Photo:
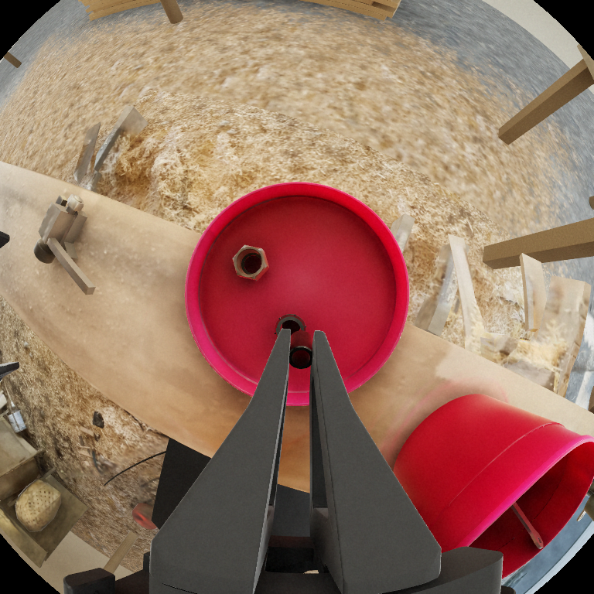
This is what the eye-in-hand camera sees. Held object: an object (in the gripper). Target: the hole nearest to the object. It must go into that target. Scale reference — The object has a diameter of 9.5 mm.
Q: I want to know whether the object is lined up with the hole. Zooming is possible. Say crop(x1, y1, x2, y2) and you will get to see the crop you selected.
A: crop(260, 280, 360, 380)
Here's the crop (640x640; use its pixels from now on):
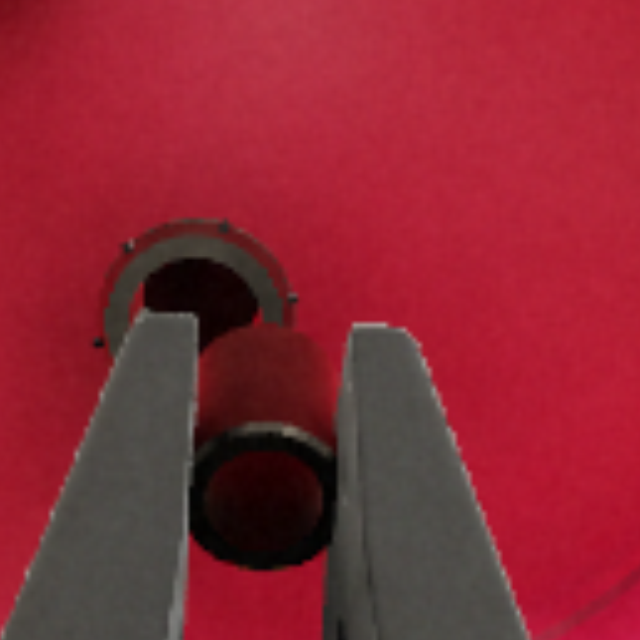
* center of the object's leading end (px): (264, 390)
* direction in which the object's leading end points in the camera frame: [0.01, -0.26, 0.97]
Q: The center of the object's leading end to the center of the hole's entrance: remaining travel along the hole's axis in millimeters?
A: Hard to tell when looking along the axis: roughly 14 to 27 mm. A side view would settle it.
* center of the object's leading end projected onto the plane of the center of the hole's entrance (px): (261, 343)
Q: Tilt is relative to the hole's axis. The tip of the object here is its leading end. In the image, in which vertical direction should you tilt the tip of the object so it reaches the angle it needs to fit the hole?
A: Down
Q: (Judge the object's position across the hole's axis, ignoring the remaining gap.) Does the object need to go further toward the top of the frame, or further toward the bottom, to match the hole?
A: Further toward the top
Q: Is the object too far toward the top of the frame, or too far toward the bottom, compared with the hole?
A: Too far toward the bottom
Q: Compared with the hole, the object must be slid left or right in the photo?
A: Left
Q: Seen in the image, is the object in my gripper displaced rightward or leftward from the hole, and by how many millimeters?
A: Rightward, 5.1 mm
